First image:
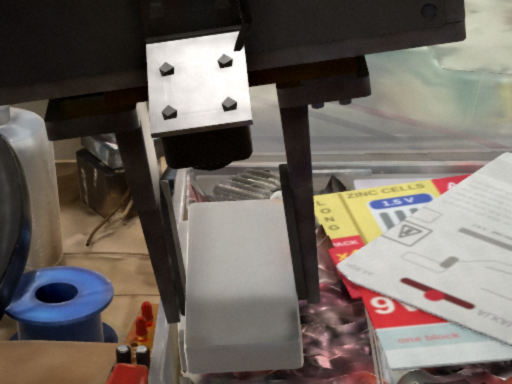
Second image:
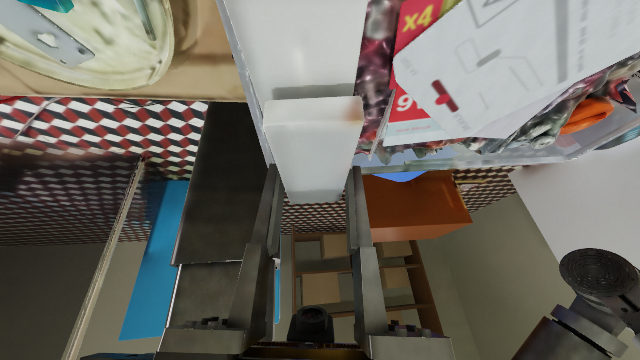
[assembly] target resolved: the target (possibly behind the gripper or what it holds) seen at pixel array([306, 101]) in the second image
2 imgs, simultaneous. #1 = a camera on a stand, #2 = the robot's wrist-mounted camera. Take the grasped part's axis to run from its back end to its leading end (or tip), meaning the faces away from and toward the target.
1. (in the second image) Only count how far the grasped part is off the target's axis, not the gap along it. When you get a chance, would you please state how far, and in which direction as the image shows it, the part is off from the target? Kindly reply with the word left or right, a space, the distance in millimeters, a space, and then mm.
right 1.9 mm
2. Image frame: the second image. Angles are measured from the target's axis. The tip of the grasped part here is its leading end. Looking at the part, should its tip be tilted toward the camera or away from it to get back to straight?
away
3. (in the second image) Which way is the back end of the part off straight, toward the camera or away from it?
Away from the camera, by 4°.
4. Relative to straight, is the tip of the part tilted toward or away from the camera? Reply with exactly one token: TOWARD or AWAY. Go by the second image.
TOWARD
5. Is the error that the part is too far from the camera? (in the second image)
Yes
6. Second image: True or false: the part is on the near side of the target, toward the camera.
False
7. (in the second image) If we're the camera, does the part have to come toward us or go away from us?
toward us
